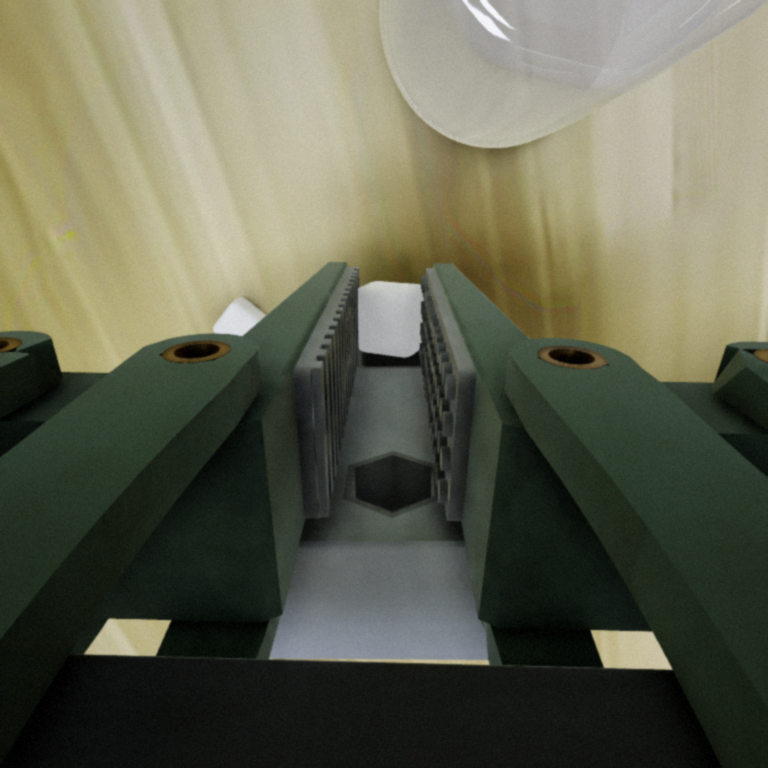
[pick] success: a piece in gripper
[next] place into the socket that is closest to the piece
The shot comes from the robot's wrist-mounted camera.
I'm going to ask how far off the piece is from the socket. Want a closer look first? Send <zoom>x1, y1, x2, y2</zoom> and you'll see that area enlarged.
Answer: <zoom>300, 220, 470, 390</zoom>
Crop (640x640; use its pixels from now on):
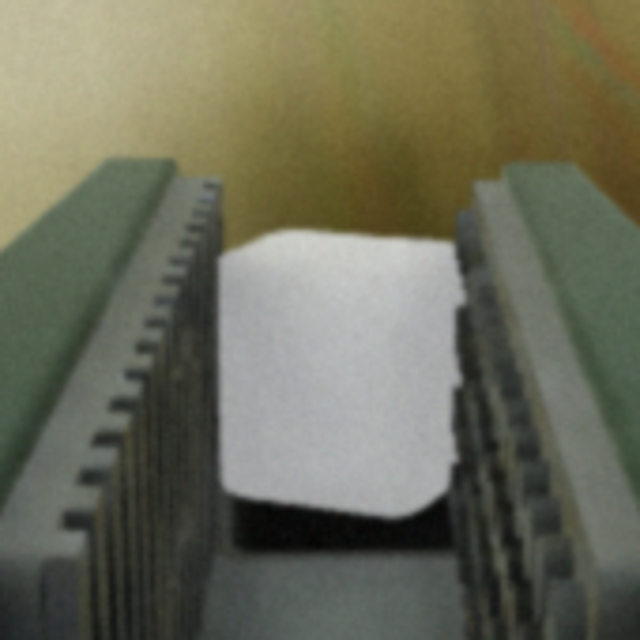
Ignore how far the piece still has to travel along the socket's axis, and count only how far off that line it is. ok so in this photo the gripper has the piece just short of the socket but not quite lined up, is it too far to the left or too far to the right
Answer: too far to the left
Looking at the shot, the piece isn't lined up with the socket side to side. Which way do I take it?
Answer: Right
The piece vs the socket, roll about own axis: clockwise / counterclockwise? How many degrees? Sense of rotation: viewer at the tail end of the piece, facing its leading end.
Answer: clockwise, 23.7°
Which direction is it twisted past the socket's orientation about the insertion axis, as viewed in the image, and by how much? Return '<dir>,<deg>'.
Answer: clockwise,23.7
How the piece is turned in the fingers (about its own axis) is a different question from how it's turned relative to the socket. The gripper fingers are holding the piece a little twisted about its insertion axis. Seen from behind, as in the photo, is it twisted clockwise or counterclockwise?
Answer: Clockwise
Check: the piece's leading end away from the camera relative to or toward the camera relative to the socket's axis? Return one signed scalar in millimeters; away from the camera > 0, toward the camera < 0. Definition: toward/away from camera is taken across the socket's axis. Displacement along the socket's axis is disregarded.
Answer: -3.2
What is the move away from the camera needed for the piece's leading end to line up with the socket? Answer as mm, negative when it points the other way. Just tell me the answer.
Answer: 3.2
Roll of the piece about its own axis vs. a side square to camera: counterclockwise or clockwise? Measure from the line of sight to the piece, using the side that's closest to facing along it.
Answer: clockwise
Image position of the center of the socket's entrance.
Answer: [355, 509]
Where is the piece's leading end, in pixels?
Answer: [345, 486]
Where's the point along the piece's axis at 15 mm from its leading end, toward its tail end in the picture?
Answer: [338, 267]
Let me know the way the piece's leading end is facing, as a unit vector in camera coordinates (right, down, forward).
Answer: [0.04, 0.91, 0.42]
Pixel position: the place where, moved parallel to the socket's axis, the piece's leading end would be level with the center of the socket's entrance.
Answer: [346, 527]
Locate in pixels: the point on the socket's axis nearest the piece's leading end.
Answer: [354, 469]
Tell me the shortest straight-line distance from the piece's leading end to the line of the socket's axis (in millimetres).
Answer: 3.3 mm
